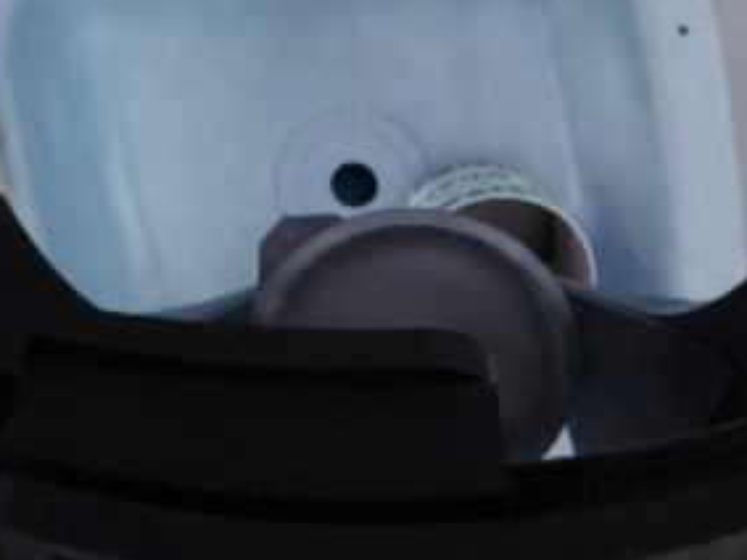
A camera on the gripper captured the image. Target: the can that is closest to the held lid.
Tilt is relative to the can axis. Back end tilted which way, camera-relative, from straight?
Toward the camera.
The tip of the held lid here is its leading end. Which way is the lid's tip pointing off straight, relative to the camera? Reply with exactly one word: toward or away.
away
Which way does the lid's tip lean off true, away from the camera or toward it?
Away
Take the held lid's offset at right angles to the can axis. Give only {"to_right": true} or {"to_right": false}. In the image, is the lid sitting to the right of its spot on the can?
{"to_right": false}
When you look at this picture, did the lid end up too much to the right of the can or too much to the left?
left
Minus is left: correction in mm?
24 mm
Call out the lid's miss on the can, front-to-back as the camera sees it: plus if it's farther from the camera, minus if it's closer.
-16 mm
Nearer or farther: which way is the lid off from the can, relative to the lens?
Nearer
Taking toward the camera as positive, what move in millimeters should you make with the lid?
-16 mm
